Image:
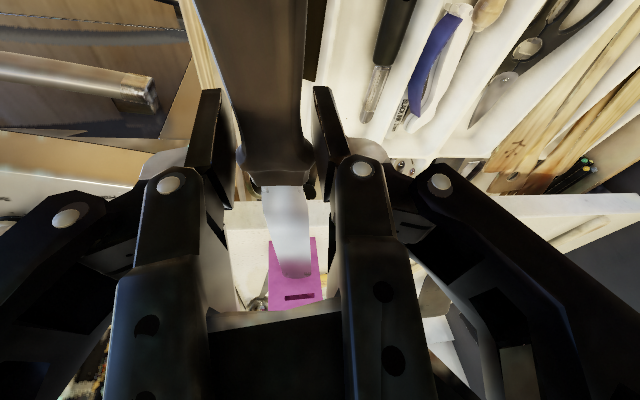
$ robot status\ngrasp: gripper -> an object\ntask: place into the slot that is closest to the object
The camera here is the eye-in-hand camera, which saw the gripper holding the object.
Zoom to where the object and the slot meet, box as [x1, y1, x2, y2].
[240, 220, 340, 320]
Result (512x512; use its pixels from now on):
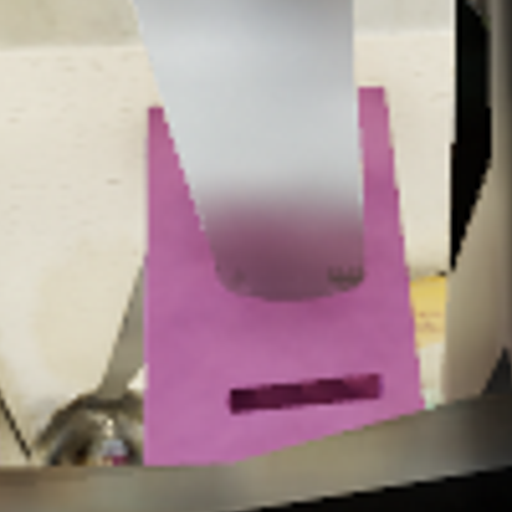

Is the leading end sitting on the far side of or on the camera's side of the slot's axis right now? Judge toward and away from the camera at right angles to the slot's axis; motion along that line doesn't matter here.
Far side

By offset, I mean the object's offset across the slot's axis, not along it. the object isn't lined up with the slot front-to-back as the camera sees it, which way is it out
back, away from the camera

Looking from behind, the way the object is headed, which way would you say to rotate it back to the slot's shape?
Counterclockwise.

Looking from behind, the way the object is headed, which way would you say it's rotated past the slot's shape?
Clockwise.

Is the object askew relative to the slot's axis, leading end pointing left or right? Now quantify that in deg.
Right, 1.2°

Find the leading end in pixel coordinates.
[294, 297]

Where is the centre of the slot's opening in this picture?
[306, 393]

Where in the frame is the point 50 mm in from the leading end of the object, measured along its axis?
[281, 197]

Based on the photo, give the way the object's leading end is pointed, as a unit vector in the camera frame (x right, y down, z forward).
[-0.03, 0.59, 0.81]

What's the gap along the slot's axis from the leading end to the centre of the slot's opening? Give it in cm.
Hard to tell when looking along the axis: roughly 0.40 to 3.20 cm. A look from the side would settle it.

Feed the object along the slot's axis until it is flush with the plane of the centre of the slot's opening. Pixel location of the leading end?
[296, 328]
